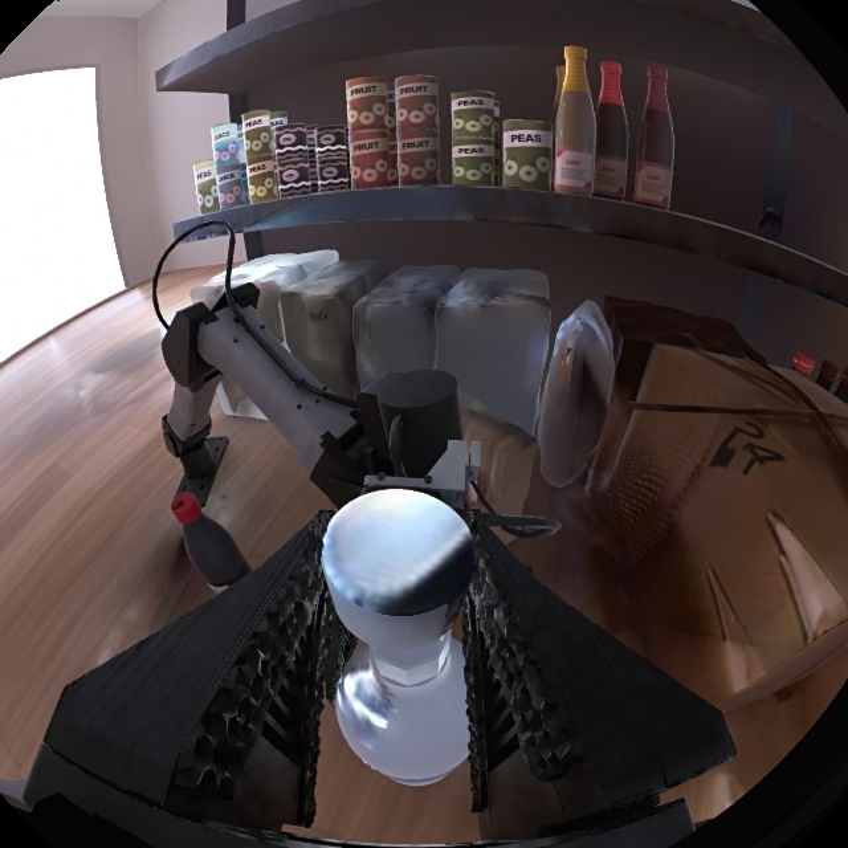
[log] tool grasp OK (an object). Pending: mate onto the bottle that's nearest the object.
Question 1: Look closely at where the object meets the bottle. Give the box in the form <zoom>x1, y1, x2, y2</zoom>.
<zoom>270, 500, 520, 750</zoom>
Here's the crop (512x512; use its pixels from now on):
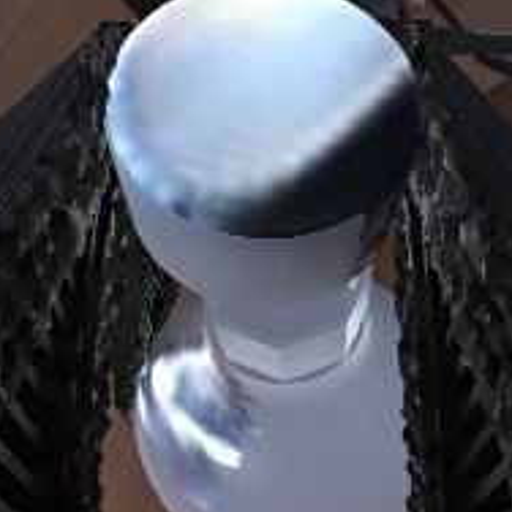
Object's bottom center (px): (261, 187)
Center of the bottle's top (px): (278, 266)
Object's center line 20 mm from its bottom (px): (261, 103)
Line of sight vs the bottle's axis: 23.8°
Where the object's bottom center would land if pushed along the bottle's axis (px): (278, 283)
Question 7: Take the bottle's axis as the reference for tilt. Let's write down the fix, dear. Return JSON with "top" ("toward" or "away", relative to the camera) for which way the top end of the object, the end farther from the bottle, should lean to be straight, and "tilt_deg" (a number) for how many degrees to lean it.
{"top": "away", "tilt_deg": 2.2}
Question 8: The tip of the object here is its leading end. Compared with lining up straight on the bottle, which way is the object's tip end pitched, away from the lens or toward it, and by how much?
Away from the lens, 2.2°
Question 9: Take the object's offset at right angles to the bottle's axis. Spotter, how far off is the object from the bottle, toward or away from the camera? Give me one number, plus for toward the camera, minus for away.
+3.2 mm
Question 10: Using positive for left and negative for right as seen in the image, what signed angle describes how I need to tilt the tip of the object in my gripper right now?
-3.9°
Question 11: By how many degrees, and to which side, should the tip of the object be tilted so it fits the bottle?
3.9° to the right
